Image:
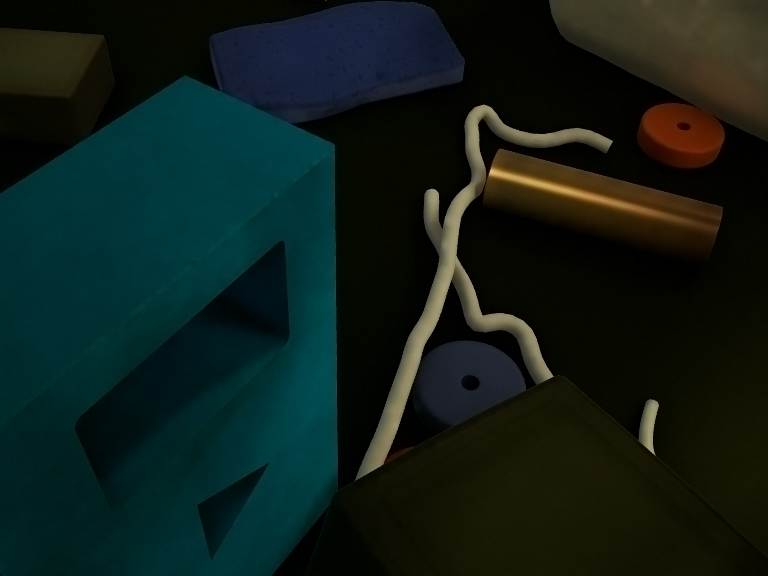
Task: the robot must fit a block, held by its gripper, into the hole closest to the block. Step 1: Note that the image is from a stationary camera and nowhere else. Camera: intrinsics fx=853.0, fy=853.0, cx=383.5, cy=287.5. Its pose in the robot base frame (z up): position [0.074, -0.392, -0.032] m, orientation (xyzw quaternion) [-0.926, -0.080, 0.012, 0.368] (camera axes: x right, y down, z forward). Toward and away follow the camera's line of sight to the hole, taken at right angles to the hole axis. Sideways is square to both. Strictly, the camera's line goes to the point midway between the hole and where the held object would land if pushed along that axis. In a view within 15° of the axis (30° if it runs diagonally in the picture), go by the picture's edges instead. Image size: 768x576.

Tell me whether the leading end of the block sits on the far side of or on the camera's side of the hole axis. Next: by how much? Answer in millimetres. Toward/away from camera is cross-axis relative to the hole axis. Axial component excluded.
camera's side, 4.6 mm
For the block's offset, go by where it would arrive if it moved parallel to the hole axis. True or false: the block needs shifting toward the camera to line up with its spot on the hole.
False
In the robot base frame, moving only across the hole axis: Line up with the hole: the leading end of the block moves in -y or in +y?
-y
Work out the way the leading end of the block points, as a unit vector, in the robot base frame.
[-0.73, 0.69, 0.02]
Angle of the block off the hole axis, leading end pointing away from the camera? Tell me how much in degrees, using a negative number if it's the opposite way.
8
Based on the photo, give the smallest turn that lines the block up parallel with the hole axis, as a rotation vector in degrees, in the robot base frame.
[0, -1, 18]
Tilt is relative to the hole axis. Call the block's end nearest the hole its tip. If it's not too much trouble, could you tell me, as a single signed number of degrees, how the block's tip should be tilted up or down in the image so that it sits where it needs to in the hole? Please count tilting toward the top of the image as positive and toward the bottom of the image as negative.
-16°
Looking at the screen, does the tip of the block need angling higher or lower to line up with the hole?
Lower
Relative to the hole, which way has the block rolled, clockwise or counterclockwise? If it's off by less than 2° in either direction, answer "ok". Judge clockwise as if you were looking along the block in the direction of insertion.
clockwise
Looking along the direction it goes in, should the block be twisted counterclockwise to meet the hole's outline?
Yes.
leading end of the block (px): (430, 478)
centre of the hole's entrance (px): (199, 374)
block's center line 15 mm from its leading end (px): (493, 548)
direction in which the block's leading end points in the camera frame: [-0.61, -0.60, 0.51]
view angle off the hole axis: 61°
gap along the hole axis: 48.7 mm
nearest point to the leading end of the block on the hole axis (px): (418, 512)
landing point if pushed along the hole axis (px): (206, 341)
